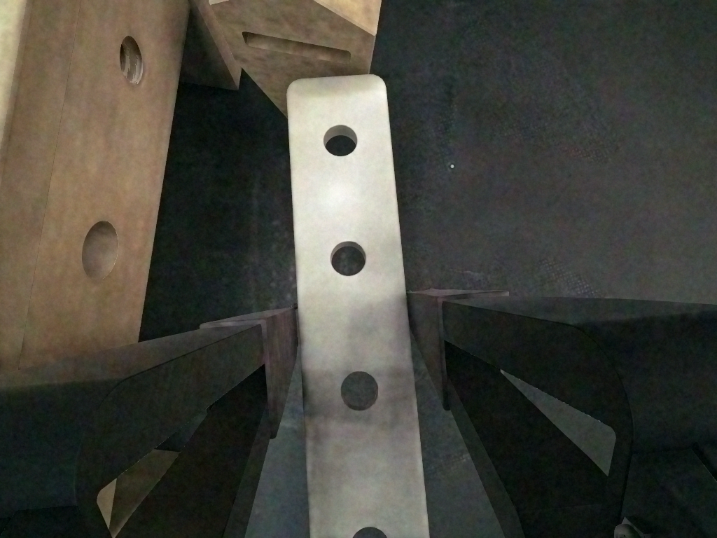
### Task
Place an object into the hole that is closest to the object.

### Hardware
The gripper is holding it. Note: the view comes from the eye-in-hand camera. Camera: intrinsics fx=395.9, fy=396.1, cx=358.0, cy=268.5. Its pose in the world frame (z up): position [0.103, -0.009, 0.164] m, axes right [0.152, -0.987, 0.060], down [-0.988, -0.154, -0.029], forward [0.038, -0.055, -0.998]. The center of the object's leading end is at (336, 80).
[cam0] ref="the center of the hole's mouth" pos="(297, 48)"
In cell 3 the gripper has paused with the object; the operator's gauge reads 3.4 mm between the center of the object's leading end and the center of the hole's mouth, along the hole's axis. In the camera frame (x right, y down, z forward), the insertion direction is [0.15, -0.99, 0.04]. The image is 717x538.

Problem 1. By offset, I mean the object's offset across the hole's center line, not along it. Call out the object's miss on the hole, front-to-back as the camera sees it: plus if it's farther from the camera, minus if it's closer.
+6.4 mm
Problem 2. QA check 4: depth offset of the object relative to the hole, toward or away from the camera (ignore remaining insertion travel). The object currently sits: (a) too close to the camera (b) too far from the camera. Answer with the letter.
b
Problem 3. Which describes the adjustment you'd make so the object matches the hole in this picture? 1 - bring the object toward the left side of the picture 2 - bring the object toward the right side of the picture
1
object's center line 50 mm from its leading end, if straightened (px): (311, 238)
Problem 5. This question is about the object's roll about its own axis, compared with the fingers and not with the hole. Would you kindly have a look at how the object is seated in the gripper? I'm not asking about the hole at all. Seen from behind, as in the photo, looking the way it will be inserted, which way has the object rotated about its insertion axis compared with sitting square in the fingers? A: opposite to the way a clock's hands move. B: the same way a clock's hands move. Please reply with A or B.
B
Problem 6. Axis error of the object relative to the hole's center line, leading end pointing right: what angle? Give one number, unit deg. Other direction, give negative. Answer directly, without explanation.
-11
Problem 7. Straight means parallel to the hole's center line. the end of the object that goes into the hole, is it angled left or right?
left
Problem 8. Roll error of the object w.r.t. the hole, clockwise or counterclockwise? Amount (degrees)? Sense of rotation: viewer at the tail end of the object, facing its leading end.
counterclockwise, 3 degrees
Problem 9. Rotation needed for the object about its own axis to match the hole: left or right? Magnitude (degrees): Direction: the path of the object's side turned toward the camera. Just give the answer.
right, 3 degrees
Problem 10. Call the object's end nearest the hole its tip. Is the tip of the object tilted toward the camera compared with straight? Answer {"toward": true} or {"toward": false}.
{"toward": false}
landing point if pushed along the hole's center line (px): (337, 70)
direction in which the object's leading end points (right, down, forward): [-0.08, -0.98, 0.17]
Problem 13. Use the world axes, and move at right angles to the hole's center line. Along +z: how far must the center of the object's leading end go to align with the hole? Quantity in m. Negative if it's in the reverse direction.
0.0080
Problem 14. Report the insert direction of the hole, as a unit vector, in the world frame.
[1.00, 0.00, 0.00]
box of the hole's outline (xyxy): [240, 30, 350, 64]
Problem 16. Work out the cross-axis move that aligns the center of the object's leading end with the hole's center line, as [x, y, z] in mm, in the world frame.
[0.0, 11.9, 8.0]
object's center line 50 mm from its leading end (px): (348, 235)
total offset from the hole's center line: 0.0144 m
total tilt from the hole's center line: 15 degrees
